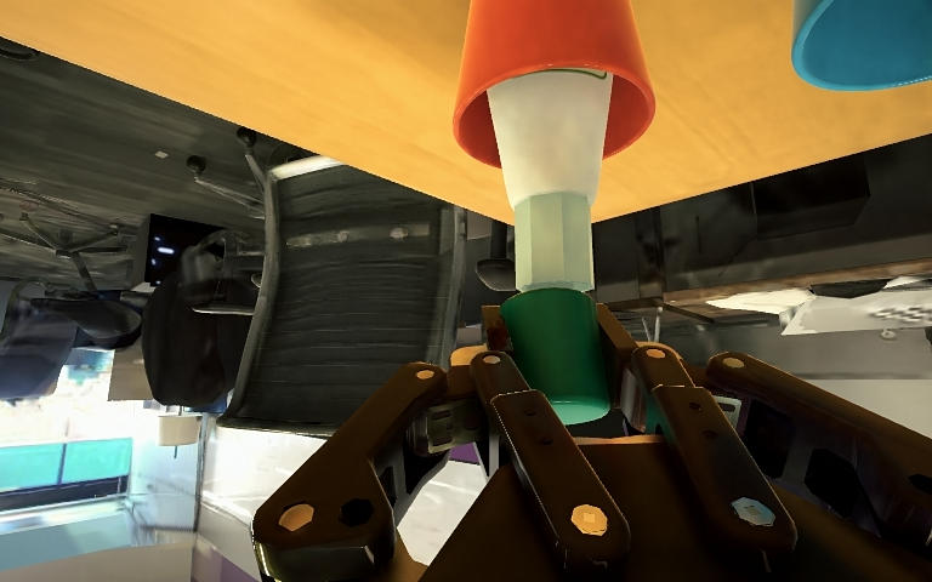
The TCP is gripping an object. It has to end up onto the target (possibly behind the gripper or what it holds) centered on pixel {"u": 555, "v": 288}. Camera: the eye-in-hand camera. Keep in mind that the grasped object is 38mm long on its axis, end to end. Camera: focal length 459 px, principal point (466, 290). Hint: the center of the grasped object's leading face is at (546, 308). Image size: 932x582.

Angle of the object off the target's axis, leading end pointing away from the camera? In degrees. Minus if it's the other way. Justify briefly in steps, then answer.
If it were straight, the object would be seen about 81° from end-on
It's seen about 65° from end-on
Its rear end leans 81 - 65 = 16° toward the camera, so its leading end points away from the camera
Final answer: +16
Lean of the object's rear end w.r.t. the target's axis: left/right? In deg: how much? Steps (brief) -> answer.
Leading end at (546, 308)
30 mm back along its center line: (554, 390)
If it were straight, that would be at (549, 393)
The difference has a component of 5.8 px right
At about 3.02 px/mm, that's 5.8 / 3.02 = 1.9 mm
Its rear end leans asin(1.9 / 30) = 4° that way, so its leading end points left
Final answer: Right, 4°
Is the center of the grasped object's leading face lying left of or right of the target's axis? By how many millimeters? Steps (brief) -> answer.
Leading end at (546, 308), target at (555, 288)
Gap along the axis ≈ 8.1 mm
Pushed straight on, it lands at (545, 285)
Its miss has a component of 9.7 px left
Scale that way ≈ 2.77 px/mm
Offset = 9.7 / 2.77 = 3.5 mm
Final answer: Left, 3.5 mm
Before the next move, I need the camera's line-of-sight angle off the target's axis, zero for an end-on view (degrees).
79°
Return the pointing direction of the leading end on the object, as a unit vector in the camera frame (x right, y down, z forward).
[-0.01, -0.88, 0.47]
